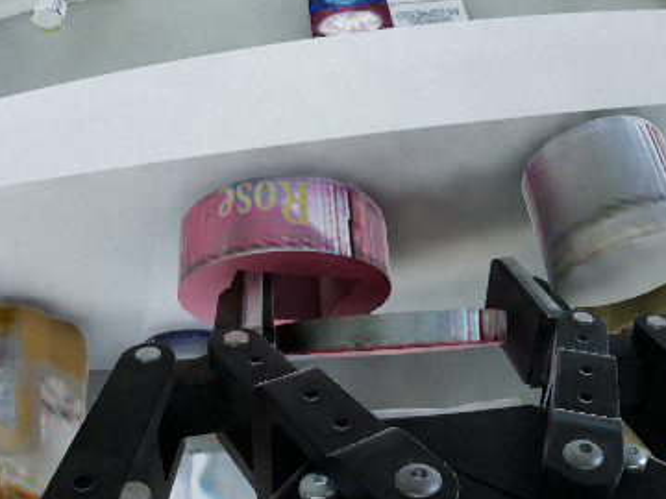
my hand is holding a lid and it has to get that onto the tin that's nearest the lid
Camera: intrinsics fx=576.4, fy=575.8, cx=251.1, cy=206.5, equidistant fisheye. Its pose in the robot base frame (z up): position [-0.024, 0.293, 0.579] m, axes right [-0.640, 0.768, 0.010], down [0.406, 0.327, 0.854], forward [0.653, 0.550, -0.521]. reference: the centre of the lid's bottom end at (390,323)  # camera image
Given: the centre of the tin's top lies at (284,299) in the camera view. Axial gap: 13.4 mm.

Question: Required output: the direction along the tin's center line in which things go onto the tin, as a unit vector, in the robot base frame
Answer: [0.00, 0.00, -1.00]
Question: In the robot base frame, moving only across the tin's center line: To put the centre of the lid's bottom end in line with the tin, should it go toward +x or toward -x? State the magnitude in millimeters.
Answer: +x, 28.4 mm
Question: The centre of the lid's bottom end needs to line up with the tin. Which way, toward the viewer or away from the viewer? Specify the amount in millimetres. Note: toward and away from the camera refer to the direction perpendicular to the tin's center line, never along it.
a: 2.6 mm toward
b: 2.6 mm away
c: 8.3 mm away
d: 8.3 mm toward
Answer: c
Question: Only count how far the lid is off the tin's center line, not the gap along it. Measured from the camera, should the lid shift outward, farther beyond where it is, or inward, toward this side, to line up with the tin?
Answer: Outward
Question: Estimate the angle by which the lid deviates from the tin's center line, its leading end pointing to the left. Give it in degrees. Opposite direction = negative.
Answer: -2
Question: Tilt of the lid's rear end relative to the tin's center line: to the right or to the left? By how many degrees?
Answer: Left, 2 deg
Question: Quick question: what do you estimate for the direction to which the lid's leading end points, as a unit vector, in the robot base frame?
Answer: [-0.20, -0.17, -0.96]
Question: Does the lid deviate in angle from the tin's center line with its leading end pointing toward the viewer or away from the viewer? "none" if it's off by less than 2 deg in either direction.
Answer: Toward
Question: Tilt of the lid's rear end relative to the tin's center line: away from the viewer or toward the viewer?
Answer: Away
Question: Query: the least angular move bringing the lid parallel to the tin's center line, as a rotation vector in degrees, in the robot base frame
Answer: [10, -12, 0]
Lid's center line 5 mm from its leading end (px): (391,340)
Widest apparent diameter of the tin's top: 216 px
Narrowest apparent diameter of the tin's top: 83 px
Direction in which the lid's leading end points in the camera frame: [-0.01, -0.96, 0.28]
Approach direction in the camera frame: [-0.01, -0.85, 0.52]
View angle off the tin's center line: 68 deg
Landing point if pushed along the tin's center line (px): (385,279)
